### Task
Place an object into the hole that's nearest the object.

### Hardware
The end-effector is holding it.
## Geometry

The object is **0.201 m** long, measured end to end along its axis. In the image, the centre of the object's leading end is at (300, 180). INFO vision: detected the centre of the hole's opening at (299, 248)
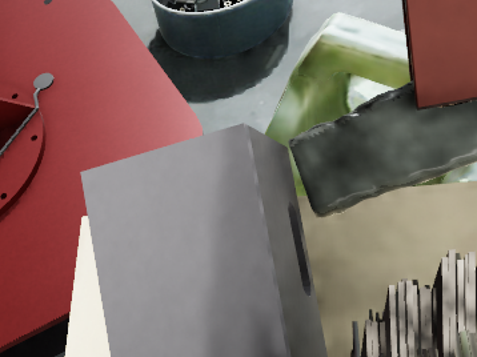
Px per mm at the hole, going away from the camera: 0.9
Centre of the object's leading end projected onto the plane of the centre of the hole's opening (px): (287, 183)
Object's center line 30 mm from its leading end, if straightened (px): (440, 147)

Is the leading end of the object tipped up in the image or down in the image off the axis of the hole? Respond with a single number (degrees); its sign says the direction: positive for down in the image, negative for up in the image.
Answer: 9

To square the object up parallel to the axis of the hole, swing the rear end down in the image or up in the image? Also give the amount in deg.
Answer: Down, 9°

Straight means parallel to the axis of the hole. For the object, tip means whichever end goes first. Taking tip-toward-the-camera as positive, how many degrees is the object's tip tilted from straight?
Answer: 5 degrees

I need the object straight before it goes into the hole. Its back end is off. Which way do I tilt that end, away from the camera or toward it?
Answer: Toward the camera.
